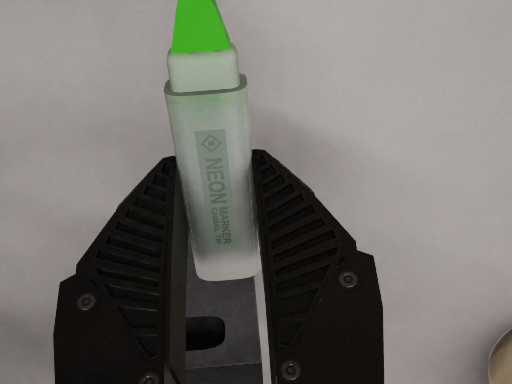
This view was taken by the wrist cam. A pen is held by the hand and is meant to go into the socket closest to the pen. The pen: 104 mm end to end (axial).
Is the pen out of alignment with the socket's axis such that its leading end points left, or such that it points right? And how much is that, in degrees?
1 deg right
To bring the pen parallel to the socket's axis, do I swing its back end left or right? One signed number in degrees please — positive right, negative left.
1
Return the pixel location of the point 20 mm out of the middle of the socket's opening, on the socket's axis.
(187, 299)
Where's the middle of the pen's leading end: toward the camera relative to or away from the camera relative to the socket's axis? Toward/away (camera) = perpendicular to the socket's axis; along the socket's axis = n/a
Away
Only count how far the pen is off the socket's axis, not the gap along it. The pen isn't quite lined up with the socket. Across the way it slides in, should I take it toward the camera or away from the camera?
toward
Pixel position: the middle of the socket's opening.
(193, 333)
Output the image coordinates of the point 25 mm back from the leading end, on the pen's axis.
(222, 217)
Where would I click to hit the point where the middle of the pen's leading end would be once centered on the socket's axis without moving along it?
(183, 282)
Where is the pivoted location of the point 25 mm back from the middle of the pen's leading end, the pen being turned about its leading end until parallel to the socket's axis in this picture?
(223, 217)
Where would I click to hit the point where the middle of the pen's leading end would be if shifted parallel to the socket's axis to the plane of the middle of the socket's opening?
(233, 319)
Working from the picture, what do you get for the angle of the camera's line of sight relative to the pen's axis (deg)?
45
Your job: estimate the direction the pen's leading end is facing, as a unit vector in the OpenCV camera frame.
[0.06, 0.80, 0.60]
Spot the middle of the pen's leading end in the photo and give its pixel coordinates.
(228, 268)
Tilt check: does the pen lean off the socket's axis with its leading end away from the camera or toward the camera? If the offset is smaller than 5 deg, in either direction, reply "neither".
neither
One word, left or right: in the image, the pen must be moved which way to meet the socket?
left
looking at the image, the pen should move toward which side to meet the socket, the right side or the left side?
the left side
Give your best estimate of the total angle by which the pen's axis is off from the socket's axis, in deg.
1
